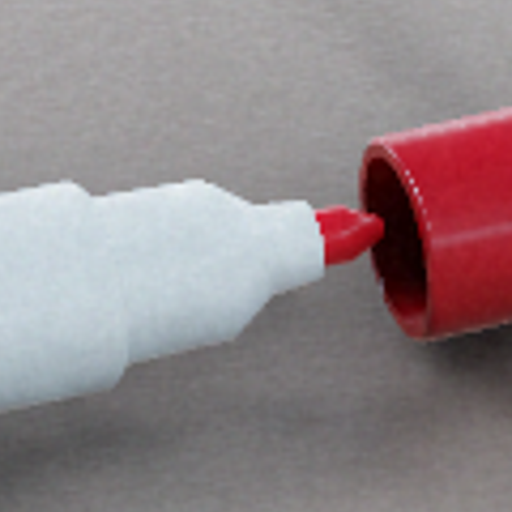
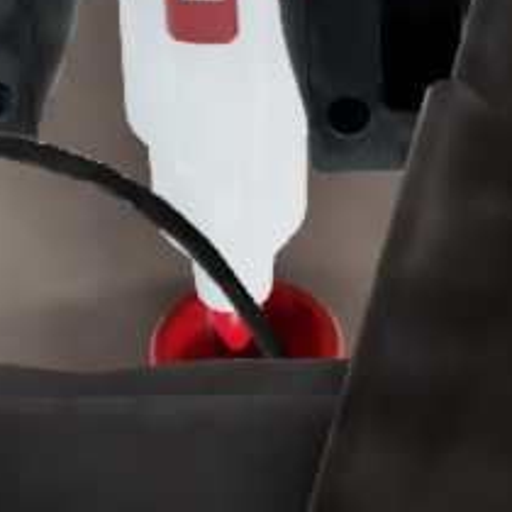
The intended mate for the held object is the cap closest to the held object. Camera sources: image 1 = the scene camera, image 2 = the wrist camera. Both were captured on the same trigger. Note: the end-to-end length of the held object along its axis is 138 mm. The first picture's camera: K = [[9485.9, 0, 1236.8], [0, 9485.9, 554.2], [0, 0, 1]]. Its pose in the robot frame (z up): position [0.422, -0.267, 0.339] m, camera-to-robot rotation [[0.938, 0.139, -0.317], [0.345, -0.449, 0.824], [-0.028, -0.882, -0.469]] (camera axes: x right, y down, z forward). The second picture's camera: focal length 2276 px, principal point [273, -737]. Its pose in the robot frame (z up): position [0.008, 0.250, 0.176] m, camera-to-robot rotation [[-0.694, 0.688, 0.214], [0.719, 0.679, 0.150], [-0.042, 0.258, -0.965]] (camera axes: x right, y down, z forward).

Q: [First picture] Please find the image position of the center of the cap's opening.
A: [395, 241]
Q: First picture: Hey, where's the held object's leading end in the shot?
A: [380, 226]
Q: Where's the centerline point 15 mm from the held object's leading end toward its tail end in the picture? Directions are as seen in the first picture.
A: [202, 262]
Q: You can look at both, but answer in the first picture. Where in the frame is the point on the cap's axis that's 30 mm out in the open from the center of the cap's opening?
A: [37, 322]
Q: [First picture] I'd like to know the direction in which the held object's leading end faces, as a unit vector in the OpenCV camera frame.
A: [0.90, -0.20, 0.38]
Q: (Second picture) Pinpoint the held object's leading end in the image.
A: [237, 342]
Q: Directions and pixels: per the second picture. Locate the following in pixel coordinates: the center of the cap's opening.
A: [246, 340]
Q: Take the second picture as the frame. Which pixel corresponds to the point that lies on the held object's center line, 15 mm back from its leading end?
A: [230, 196]
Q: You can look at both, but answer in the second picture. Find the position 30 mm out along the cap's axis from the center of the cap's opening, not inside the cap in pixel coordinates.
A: [235, 38]
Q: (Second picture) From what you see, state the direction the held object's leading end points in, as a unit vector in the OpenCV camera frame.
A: [0.04, 0.96, 0.28]
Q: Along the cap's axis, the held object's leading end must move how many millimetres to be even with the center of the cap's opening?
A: 1.4 mm
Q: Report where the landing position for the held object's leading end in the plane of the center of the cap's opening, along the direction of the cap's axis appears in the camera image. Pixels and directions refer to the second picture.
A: [237, 356]
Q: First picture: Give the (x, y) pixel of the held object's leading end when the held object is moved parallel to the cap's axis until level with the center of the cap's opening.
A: [396, 223]
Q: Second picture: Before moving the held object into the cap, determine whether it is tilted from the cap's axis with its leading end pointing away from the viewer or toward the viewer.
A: Away
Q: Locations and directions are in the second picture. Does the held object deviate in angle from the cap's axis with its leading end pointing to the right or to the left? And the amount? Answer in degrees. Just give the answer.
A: 1 deg right
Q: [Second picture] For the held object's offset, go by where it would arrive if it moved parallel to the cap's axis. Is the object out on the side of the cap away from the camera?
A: No
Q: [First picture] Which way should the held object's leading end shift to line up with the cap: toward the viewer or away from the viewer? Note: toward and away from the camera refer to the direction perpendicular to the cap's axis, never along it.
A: Away
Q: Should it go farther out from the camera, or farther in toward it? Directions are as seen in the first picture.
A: Farther out from the camera, 1.4 mm.
